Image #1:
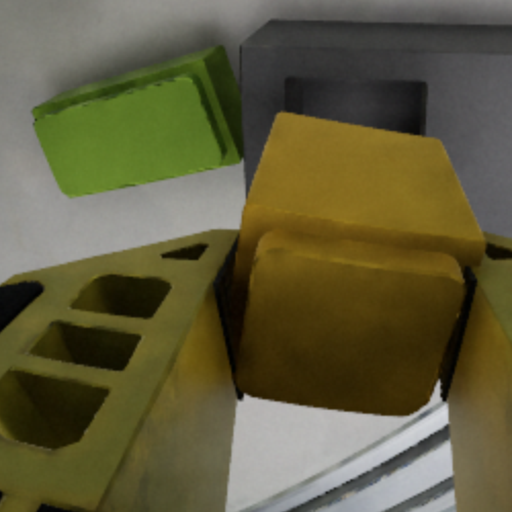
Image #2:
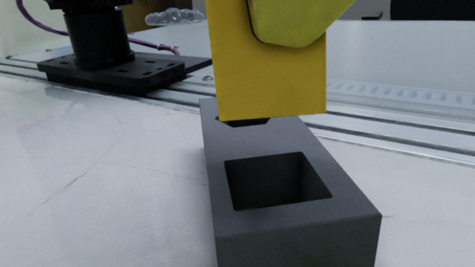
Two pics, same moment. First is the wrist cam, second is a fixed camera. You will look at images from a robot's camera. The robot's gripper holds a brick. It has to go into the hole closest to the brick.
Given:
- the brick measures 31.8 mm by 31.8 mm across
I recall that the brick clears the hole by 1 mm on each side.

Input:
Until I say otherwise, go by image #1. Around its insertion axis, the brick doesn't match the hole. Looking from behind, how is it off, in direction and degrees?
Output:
Clockwise by 10.1°

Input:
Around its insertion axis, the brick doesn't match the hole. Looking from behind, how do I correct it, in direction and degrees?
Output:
Counter-clockwise by 10.1°

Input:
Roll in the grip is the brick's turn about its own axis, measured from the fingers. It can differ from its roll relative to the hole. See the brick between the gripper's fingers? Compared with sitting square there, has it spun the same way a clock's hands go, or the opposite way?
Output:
It has spun the same way as a clock's hands, by 9.7°.

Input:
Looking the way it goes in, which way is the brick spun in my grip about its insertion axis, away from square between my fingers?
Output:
Clockwise

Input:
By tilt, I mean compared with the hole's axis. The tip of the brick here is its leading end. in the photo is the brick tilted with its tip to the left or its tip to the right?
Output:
left

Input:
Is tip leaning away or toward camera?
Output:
away

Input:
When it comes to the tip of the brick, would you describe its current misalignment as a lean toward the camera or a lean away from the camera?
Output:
Away
